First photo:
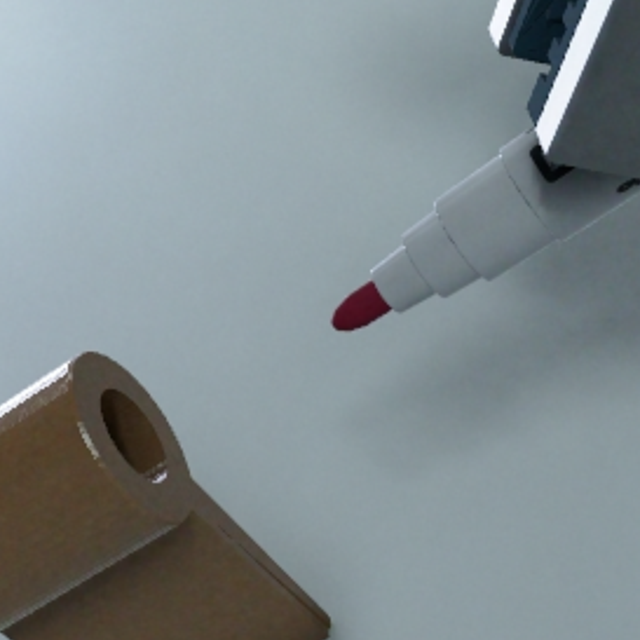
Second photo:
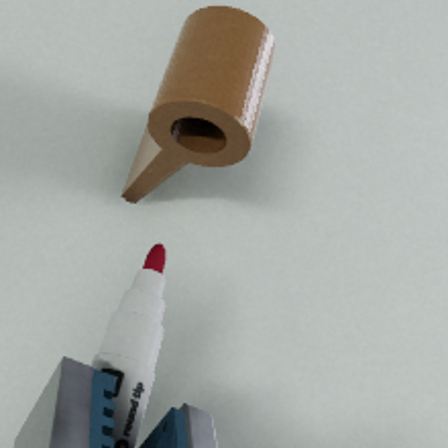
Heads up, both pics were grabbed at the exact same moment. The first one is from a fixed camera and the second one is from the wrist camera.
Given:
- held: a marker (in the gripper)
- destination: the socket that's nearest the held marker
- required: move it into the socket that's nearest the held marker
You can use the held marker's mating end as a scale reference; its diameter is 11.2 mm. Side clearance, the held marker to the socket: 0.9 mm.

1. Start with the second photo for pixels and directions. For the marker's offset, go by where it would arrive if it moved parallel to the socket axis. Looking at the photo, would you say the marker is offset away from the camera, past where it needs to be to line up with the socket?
Yes
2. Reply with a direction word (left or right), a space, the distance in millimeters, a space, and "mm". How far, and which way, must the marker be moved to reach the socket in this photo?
right 1 mm
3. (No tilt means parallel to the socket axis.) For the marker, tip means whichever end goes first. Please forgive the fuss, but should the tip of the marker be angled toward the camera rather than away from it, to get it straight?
Yes
